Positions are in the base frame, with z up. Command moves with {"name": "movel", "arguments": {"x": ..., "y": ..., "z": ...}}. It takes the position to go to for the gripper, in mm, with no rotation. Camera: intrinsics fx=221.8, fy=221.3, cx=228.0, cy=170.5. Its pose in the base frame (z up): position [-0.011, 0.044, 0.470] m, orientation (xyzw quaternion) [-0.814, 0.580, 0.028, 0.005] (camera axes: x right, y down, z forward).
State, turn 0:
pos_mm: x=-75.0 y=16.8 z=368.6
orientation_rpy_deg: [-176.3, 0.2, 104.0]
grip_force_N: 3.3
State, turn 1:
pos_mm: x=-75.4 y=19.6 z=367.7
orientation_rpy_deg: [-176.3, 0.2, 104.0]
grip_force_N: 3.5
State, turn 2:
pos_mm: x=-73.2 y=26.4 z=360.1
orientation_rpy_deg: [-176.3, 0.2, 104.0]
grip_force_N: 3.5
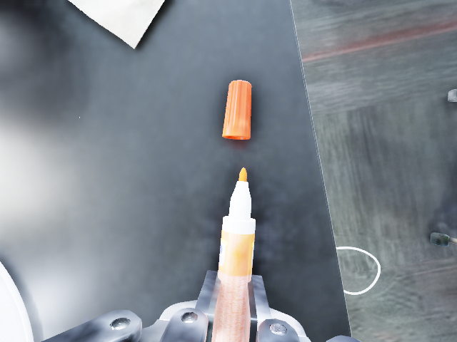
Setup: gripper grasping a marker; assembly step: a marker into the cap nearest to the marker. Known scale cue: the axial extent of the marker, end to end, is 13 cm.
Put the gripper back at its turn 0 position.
{"name": "movel", "arguments": {"x": -75.0, "y": 16.8, "z": 368.6}}
